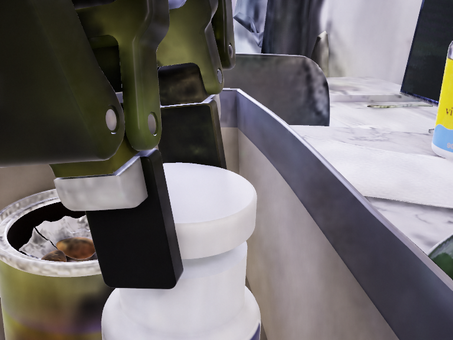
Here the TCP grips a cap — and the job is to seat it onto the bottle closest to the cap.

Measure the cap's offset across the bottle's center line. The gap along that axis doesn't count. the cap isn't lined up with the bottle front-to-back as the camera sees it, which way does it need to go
forward, toward the camera
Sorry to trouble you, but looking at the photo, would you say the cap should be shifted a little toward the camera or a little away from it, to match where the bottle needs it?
toward
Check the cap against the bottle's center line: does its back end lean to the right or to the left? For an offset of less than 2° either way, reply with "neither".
neither
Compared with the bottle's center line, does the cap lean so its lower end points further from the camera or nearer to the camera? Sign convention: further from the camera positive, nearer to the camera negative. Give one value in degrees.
1
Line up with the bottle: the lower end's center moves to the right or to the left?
right
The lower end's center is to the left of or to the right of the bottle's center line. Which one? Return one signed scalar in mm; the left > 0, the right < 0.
0.8
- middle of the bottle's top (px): [182, 242]
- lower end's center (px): [180, 219]
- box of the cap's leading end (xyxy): [104, 189, 255, 259]
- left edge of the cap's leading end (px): [104, 219]
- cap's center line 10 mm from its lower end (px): [181, 190]
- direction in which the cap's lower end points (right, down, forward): [-0.04, 0.93, 0.37]
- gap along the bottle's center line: 7.3 mm
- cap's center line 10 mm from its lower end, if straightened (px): [181, 190]
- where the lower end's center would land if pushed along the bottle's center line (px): [180, 240]
